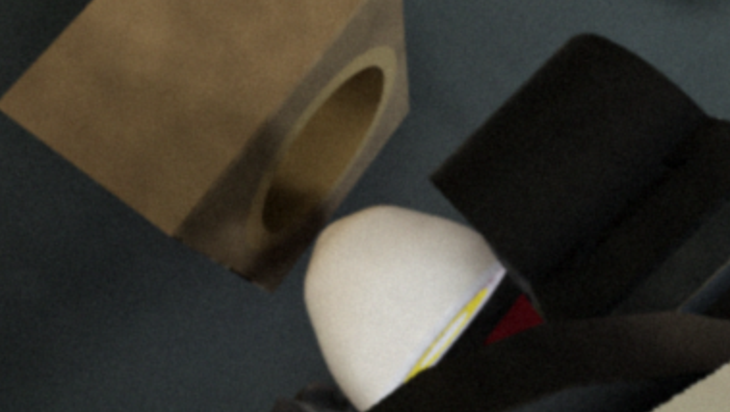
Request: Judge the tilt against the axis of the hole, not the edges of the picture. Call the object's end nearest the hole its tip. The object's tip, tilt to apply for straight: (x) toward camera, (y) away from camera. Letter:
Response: x

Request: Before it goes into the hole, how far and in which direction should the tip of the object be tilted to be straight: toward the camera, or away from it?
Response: 4.7° toward the camera

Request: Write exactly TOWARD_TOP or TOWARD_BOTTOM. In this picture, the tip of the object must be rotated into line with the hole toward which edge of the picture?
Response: TOWARD_BOTTOM

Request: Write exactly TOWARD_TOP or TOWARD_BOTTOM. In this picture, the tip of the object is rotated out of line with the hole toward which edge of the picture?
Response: TOWARD_TOP

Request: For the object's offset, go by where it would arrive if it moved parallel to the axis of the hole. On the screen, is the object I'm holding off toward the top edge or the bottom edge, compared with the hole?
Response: bottom

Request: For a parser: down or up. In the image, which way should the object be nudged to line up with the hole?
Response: up
